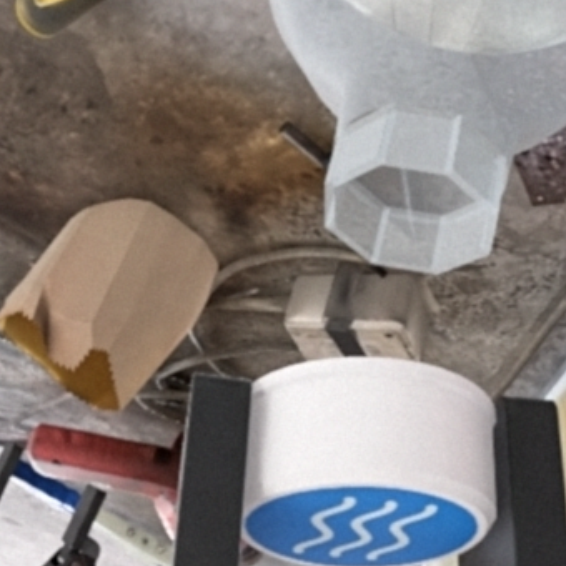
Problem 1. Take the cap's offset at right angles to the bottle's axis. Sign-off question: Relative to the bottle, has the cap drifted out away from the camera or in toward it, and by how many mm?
In toward the camera, 3.2 mm

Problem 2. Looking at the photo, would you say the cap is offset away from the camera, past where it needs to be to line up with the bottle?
No

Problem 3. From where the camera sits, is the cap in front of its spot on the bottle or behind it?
in front

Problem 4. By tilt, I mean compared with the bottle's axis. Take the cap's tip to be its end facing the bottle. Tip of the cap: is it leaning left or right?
Left.

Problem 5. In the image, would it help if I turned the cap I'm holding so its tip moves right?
Yes
